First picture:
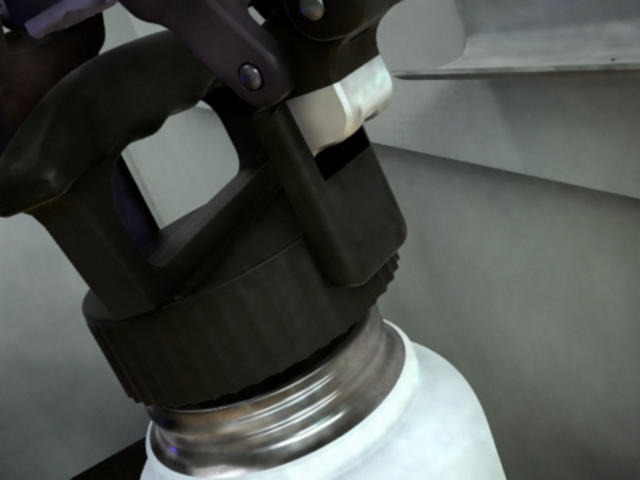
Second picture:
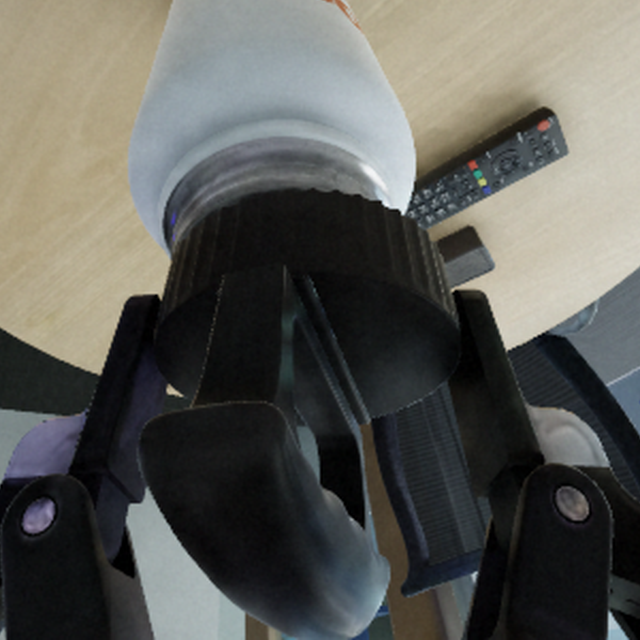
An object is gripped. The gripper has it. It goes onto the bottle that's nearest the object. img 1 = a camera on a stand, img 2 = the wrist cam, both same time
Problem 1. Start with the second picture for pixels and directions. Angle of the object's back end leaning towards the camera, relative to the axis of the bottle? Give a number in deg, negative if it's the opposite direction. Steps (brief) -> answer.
Leading end at (307, 290)
50 mm back along its center line: (310, 516)
If it were straight, that would be at (338, 512)
The difference has a component of 1.2 px farther from the camera
At about 1.52 px/mm, that's 1.2 / 1.52 = 0.8 mm
Its back end leans asin(0.8 / 50) = 1° that way, so its leading end points closer to the camera
So: -1
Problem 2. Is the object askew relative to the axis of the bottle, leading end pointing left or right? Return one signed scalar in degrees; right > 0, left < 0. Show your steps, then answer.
Leading end at (307, 290)
50 mm back along its center line: (310, 516)
If it were straight, that would be at (338, 512)
The difference has a component of 28.0 px left
At about 5.63 px/mm, that's 28.0 / 5.63 = 5.0 mm
Its back end leans asin(5.0 / 50) = 6° that way, so its leading end points right
So: 6
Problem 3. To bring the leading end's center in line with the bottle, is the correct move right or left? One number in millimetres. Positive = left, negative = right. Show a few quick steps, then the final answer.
Leading end at (307, 290), bottle at (284, 273)
Gap along the axis ≈ 6.0 mm
Pushed straight on, it lands at (305, 272)
Its miss has a component of 20.2 px right
Scale that way ≈ 3.78 px/mm
Offset = 20.2 / 3.78 = 5.3 mm
So: 5.3
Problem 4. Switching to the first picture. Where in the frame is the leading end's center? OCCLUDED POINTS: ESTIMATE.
(261, 313)
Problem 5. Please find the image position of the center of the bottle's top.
(254, 334)
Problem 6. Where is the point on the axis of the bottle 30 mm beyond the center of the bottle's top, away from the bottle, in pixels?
(205, 222)
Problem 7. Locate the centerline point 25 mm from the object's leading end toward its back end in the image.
(211, 219)
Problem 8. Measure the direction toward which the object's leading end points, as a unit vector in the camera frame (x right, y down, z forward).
[0.42, 0.86, 0.31]
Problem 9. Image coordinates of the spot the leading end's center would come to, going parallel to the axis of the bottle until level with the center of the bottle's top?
(270, 335)
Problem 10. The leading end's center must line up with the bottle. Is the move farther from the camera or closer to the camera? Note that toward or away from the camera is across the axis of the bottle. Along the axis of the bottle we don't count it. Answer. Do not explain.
farther
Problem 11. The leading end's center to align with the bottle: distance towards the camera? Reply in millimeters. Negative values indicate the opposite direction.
-4.1
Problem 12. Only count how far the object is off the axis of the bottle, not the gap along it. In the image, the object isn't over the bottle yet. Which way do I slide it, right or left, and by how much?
Left, 3.4 mm
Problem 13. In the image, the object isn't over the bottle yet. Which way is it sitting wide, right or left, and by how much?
Right, 3.4 mm
